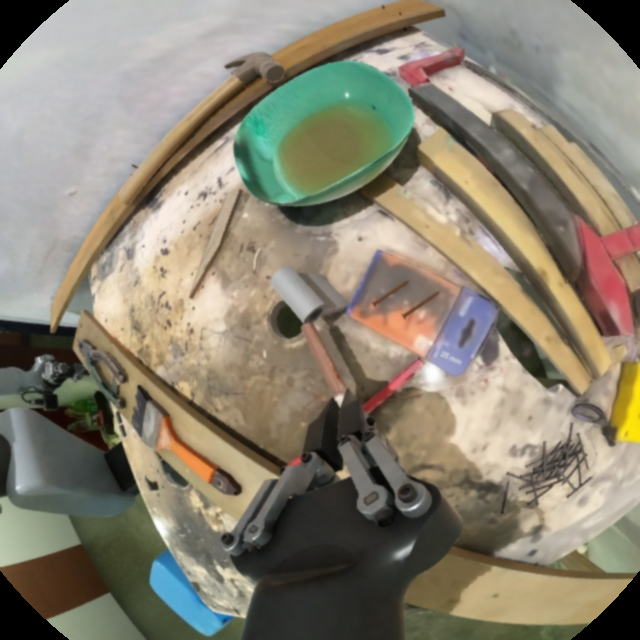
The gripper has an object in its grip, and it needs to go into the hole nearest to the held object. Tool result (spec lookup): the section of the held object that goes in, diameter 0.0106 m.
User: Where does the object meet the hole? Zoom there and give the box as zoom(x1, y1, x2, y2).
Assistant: zoom(260, 270, 360, 370)
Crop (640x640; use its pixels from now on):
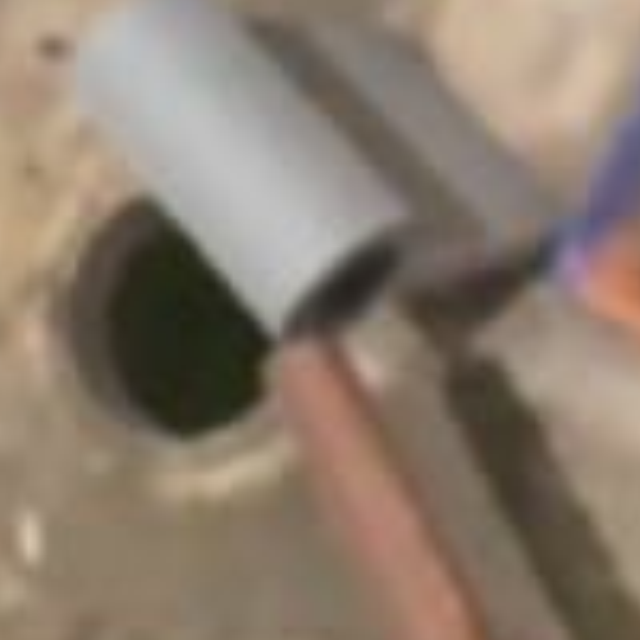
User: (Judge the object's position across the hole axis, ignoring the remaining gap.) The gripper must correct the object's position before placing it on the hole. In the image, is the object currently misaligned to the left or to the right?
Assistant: To the left
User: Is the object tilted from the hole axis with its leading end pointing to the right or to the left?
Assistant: right
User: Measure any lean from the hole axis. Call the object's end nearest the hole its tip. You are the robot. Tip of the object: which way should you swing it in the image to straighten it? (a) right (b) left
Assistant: b
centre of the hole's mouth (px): (355, 286)
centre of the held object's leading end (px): (298, 351)
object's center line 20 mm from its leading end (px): (375, 506)
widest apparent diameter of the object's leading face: 87 px
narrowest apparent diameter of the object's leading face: 29 px
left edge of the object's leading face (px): (260, 372)
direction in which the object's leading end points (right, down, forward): [-0.44, -0.84, 0.33]
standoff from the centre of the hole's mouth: 2.0 mm
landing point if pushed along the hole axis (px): (287, 338)
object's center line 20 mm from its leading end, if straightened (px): (409, 483)
